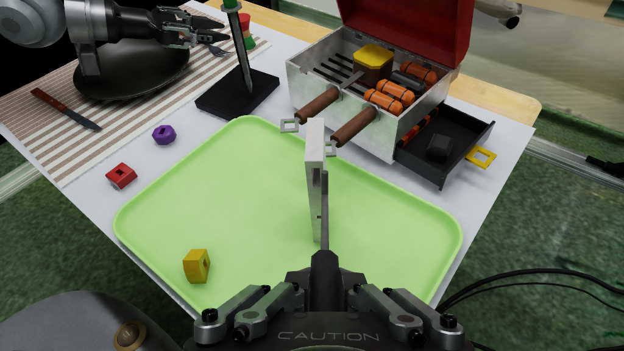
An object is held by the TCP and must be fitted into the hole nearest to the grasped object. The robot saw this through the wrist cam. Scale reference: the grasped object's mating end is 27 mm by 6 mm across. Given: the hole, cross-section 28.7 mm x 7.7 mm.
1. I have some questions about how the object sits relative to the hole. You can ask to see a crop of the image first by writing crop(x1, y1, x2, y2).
crop(230, 110, 450, 330)
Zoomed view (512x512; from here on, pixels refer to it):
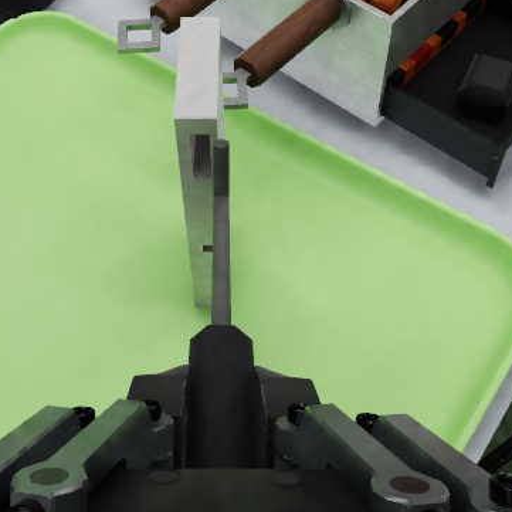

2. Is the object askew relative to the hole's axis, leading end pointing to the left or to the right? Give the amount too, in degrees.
0°

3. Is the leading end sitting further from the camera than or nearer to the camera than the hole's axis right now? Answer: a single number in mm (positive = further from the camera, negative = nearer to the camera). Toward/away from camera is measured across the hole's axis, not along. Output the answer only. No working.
-10.0

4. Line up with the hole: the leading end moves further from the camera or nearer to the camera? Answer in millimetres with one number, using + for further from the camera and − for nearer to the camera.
+10.0

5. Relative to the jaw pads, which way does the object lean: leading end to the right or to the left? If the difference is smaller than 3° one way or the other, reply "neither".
neither

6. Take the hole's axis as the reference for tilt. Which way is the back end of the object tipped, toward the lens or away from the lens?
Toward the lens

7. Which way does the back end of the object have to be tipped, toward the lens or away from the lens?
Away from the lens
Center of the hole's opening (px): (201, 157)
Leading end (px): (221, 171)
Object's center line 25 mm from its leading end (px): (221, 204)
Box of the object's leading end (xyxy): [213, 139, 229, 202]
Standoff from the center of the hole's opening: 14.3 mm
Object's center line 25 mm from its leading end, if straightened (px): (219, 226)
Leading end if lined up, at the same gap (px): (199, 186)
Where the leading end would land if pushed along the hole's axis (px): (221, 142)
